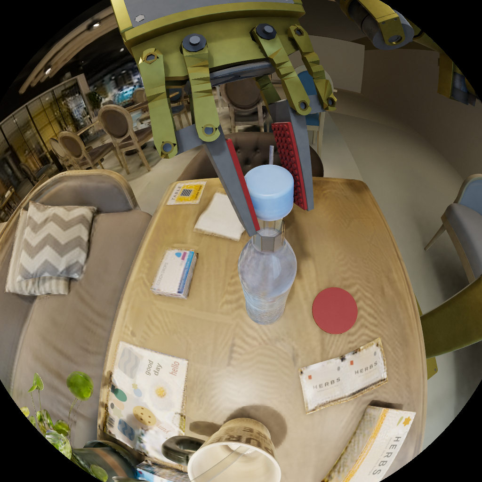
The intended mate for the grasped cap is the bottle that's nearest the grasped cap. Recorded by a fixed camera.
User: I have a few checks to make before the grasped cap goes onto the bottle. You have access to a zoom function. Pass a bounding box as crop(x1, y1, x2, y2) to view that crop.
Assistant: crop(210, 140, 330, 260)
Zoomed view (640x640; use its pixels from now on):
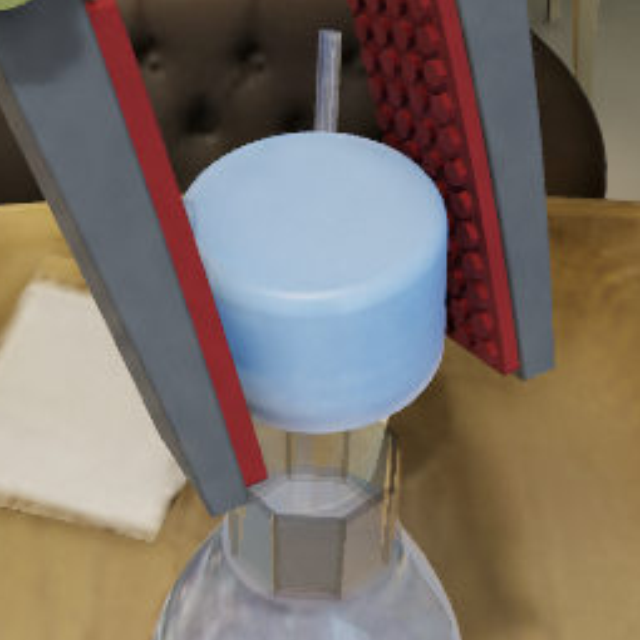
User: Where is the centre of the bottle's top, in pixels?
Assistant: (314, 456)
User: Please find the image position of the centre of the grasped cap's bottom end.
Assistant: (319, 338)
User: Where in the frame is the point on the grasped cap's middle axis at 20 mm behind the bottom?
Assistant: (310, 221)
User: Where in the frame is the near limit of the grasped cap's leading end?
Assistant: (318, 438)
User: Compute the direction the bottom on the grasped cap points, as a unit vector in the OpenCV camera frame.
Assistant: [0.16, 0.51, 0.84]
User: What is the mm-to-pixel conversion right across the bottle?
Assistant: 6.9
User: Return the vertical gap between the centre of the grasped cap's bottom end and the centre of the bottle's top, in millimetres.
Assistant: 22.6 mm
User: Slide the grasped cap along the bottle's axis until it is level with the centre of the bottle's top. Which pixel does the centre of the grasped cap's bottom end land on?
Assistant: (316, 456)
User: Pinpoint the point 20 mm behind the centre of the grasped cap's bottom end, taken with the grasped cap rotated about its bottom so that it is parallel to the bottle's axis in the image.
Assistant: (320, 209)
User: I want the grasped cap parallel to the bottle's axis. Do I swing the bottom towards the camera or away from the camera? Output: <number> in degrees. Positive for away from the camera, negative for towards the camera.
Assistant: -7
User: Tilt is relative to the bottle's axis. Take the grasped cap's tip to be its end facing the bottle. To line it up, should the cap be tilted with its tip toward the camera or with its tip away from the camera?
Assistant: Tilt it 7° with its tip toward the camera.
